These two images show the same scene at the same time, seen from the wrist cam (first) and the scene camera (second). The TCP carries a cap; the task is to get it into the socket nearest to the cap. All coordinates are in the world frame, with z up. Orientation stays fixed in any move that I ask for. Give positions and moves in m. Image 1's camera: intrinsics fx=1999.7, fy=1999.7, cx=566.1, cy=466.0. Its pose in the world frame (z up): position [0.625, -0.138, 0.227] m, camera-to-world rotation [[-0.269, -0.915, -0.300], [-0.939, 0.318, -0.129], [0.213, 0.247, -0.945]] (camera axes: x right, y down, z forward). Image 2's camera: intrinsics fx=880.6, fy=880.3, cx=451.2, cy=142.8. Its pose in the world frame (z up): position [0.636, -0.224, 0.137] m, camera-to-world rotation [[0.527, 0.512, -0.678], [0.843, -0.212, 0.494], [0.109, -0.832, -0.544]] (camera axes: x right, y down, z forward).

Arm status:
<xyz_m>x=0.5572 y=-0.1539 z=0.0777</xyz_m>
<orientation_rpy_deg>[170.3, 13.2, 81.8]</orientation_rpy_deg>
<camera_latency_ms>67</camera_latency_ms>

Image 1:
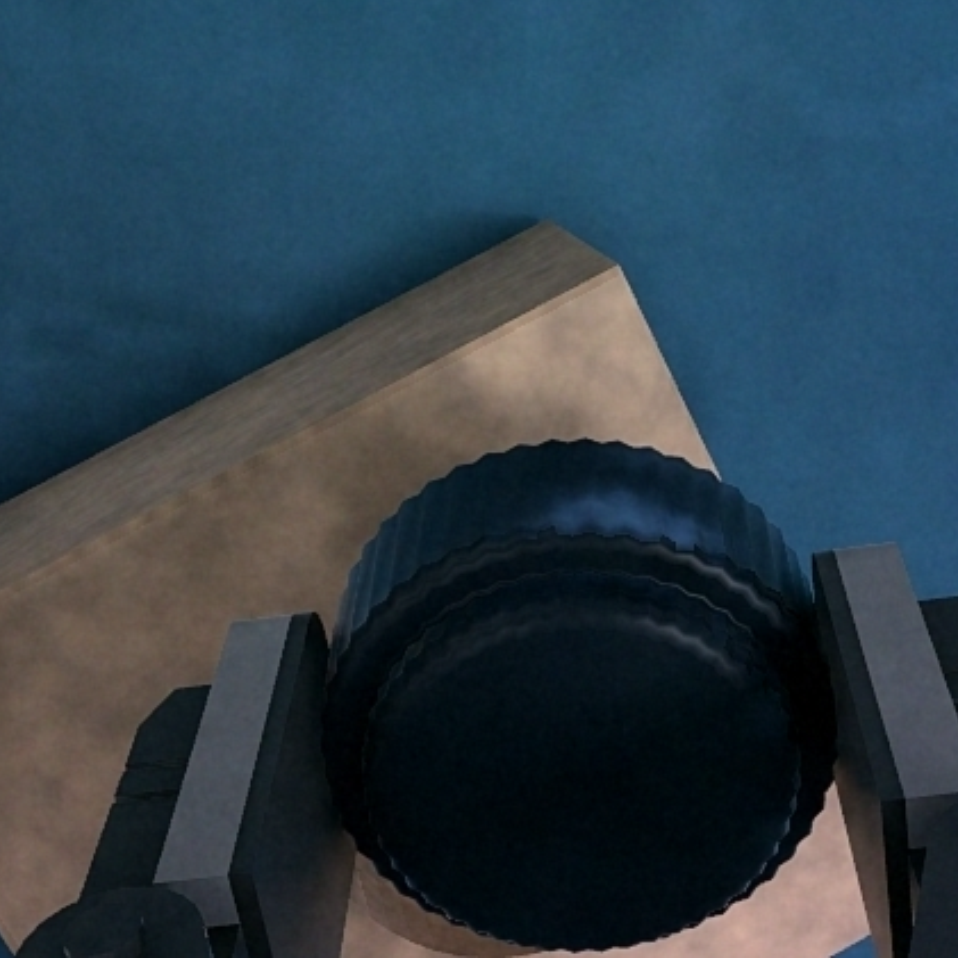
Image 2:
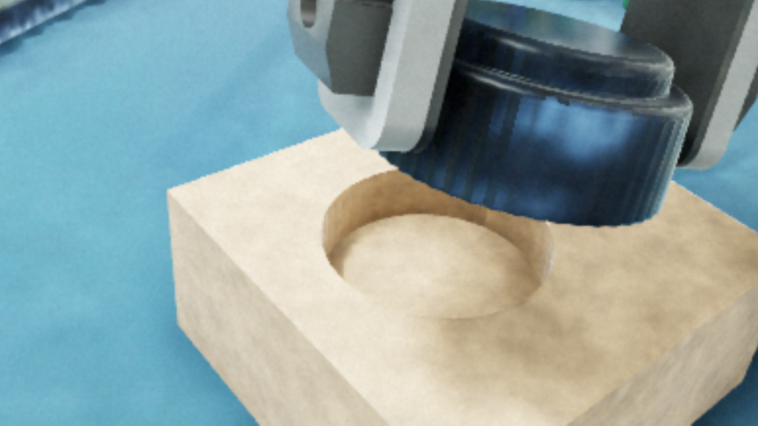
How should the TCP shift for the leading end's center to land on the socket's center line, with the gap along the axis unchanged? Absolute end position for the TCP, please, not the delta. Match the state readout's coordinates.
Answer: x=0.5327 y=-0.1474 z=0.0777

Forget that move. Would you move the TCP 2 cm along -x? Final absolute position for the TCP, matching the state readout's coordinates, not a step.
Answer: x=0.5372 y=-0.1539 z=0.0777
